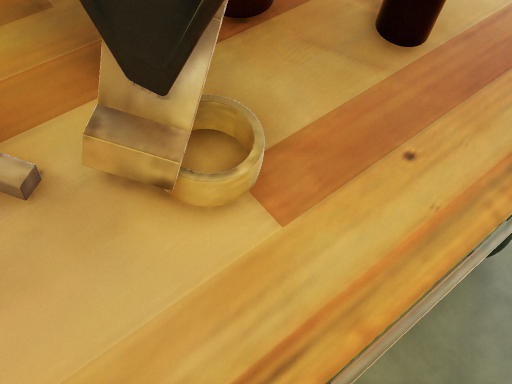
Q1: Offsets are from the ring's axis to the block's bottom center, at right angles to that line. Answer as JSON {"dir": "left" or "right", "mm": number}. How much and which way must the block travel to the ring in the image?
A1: {"dir": "right", "mm": 23.6}

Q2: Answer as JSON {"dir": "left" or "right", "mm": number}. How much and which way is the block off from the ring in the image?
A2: {"dir": "left", "mm": 23.6}

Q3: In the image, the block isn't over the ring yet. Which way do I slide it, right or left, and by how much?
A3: Right, 23.6 mm

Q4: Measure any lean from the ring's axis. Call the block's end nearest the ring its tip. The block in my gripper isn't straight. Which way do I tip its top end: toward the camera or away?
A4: Toward the camera.

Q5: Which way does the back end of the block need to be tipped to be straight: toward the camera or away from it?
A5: The back end needs to be tipped toward the camera.

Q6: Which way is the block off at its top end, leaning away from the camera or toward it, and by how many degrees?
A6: Away from the camera, 3°

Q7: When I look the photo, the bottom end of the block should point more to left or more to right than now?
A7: right

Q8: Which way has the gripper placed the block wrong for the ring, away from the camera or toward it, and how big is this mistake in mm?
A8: Toward the camera, 7.7 mm.

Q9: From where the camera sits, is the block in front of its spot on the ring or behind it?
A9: in front

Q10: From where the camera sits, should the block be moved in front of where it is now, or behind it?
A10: behind
